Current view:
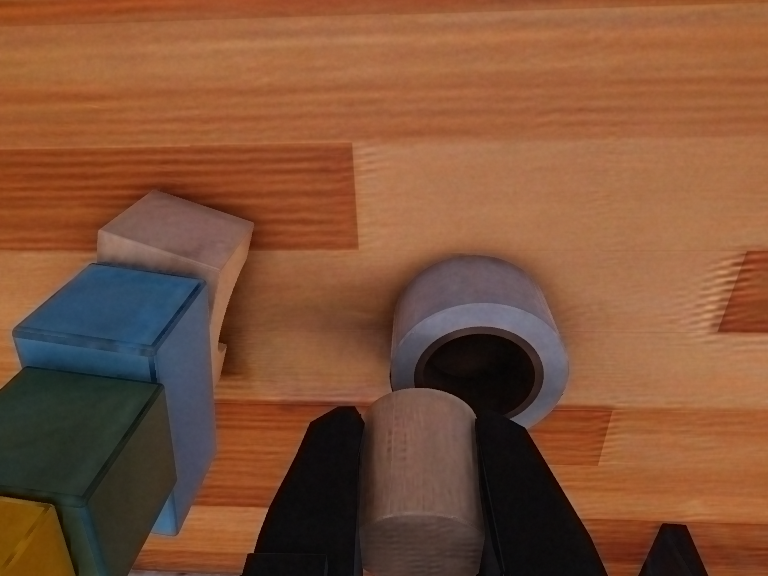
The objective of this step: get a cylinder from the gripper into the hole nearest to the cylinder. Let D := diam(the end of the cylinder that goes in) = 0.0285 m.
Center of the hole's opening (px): (478, 379)
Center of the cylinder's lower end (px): (419, 425)
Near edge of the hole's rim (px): (476, 333)
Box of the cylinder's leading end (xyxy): [361, 385, 477, 461]
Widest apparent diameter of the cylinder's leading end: 116 px
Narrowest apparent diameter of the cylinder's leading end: 76 px
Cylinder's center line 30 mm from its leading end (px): (420, 549)
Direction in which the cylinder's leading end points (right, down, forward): [0.05, -0.59, 0.81]
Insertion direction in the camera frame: [0.06, -0.51, 0.86]
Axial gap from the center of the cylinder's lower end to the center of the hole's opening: 17 mm
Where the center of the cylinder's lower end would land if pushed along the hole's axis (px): (419, 379)
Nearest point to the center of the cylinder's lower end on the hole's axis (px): (485, 426)
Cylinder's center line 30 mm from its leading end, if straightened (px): (419, 541)
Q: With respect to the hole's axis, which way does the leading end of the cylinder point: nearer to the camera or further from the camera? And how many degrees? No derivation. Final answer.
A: Nearer, 5.4°
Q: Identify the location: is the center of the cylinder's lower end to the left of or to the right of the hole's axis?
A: Left
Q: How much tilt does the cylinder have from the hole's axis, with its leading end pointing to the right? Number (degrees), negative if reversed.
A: +0.3
